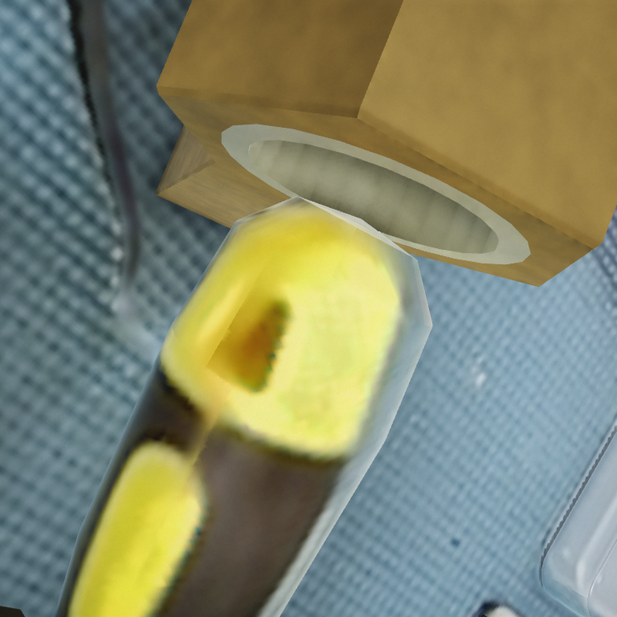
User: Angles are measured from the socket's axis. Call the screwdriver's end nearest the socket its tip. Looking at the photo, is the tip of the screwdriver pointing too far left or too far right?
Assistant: It's pointing too far right.
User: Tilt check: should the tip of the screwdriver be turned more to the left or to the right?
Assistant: left
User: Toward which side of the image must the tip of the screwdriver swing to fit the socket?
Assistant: Left
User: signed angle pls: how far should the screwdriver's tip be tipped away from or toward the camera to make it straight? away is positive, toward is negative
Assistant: +11°
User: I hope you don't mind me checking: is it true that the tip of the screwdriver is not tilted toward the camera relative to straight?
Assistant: No
